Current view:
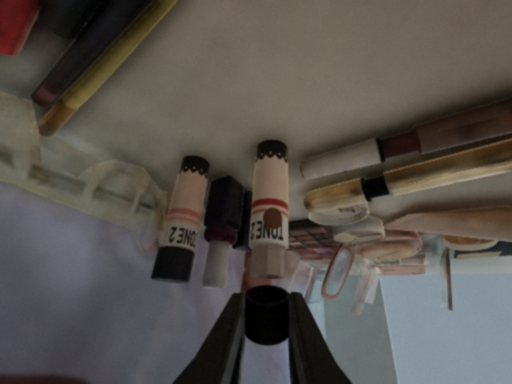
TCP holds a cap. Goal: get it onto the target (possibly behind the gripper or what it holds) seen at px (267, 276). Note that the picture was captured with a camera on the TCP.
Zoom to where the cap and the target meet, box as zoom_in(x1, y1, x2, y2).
zoom_in(210, 240, 310, 340)
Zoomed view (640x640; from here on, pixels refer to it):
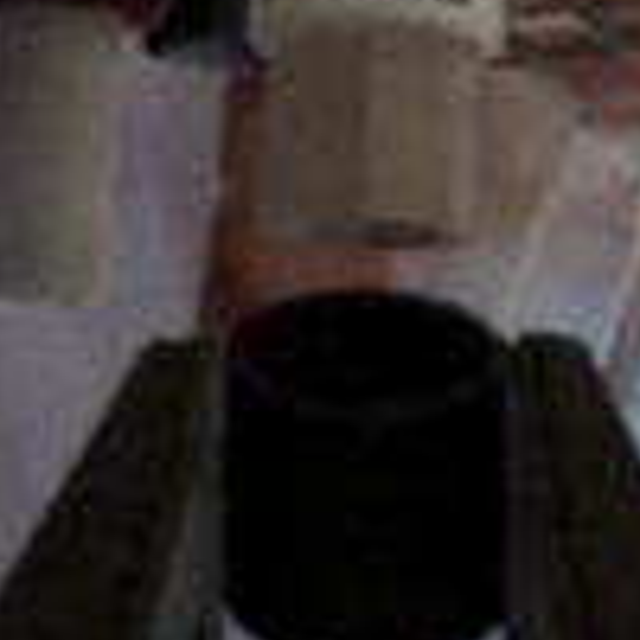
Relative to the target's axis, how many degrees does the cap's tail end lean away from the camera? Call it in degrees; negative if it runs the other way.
27.8
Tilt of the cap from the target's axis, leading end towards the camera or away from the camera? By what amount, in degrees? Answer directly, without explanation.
Towards, 27.8 degrees
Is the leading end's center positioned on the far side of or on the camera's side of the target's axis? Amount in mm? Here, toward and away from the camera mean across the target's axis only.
Can't tell exactly from this view: probably between 5.0 mm to the camera's side and 9.0 mm to the far side. A closer look or another angle would help.
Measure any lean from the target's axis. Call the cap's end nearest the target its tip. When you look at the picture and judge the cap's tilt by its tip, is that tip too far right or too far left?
The tip is too far left.
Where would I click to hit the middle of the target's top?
(366, 234)
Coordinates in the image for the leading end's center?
(364, 344)
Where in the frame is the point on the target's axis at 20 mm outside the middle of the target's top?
(354, 564)
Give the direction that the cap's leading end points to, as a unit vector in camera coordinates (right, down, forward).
[0.00, -1.00, 0.00]
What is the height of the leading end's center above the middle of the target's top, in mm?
7.2 mm
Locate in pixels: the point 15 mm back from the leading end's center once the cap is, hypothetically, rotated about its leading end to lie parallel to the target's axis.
(355, 608)
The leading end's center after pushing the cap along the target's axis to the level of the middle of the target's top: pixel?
(368, 230)
